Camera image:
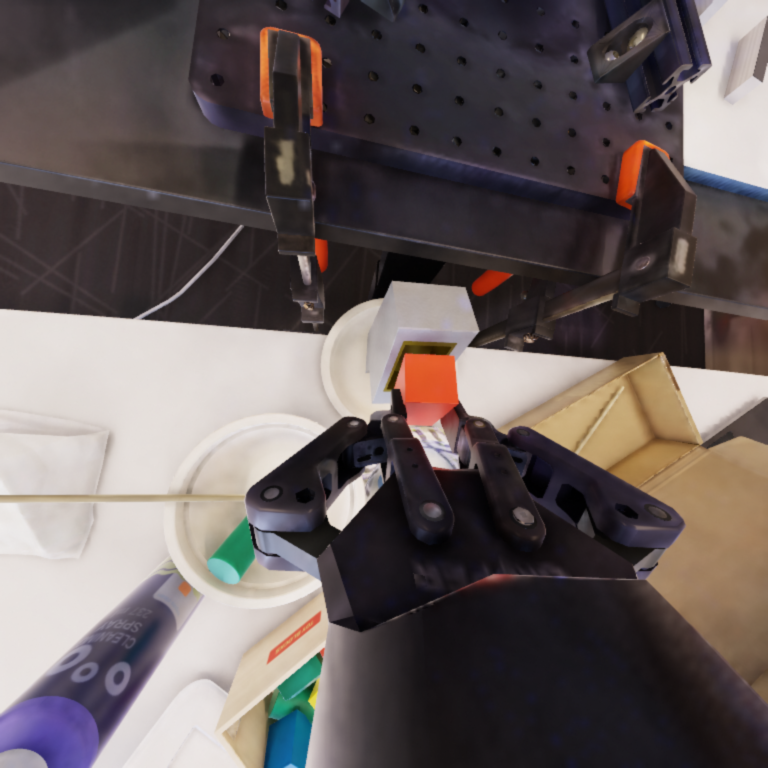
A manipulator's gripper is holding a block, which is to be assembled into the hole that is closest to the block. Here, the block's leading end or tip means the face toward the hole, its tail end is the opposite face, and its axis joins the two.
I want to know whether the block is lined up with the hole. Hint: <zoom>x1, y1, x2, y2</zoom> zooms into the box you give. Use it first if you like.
<zoom>350, 290, 520, 460</zoom>
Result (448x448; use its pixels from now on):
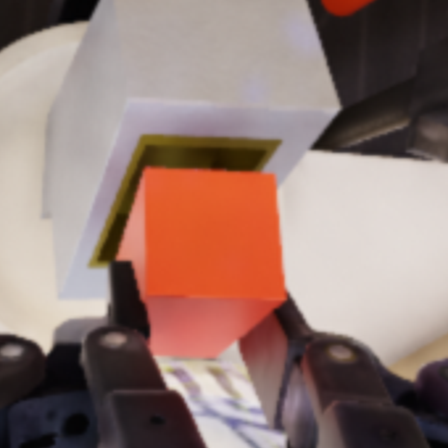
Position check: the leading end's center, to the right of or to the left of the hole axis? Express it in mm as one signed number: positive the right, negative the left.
3
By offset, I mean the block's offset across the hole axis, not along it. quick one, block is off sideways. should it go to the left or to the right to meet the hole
to the left
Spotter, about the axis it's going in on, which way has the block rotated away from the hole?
Counterclockwise
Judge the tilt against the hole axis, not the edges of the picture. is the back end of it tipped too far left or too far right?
left
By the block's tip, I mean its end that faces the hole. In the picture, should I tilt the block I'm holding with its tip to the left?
Yes
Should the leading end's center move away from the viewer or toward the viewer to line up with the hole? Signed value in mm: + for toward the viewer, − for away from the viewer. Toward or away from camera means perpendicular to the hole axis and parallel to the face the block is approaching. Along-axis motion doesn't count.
-8
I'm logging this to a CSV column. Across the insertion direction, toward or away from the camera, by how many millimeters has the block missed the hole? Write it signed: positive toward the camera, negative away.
8
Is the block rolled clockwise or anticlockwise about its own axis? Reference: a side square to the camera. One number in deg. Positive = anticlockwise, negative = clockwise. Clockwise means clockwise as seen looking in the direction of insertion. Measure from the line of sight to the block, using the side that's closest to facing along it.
-12
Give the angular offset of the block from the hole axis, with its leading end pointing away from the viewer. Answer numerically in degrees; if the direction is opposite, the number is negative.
-5
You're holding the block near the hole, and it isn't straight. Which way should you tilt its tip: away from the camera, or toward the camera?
away
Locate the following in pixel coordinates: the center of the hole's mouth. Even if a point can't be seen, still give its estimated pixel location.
(171, 212)
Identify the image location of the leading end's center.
(183, 221)
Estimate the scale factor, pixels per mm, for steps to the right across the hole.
3.7
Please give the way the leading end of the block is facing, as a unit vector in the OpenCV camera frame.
[0.01, -0.94, 0.35]
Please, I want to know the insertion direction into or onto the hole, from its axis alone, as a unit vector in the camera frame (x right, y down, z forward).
[-0.09, -0.89, 0.45]
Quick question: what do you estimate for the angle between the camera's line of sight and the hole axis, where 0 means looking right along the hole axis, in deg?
61
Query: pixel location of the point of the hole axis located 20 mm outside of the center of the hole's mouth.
(182, 279)
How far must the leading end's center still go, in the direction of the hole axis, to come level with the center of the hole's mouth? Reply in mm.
8 mm
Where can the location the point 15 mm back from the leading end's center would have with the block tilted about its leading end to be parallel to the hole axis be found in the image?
(192, 274)
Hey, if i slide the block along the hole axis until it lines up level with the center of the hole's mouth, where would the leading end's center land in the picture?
(179, 195)
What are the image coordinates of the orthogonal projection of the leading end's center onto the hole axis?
(175, 238)
